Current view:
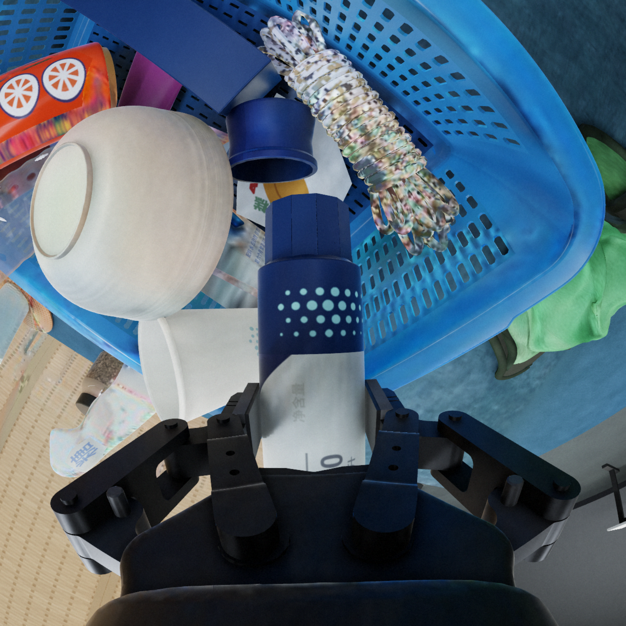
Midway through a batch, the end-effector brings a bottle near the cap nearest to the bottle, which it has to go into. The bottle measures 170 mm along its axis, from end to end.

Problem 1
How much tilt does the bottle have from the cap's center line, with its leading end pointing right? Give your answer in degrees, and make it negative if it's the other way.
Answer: 1

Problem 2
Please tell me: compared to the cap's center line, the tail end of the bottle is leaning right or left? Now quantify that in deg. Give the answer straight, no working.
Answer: 1° left

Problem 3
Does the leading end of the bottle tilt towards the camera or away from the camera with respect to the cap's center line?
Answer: away

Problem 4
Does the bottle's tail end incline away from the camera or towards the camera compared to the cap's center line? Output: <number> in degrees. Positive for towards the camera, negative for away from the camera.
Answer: 14

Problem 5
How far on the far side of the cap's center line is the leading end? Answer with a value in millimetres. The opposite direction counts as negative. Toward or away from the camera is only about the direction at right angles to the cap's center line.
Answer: -2.4

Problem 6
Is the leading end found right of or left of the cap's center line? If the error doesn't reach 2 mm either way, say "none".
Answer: right

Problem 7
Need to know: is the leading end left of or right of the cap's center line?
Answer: right
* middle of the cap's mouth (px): (270, 171)
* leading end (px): (307, 211)
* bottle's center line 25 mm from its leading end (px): (308, 259)
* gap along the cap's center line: 22.2 mm
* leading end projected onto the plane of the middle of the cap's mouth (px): (306, 169)
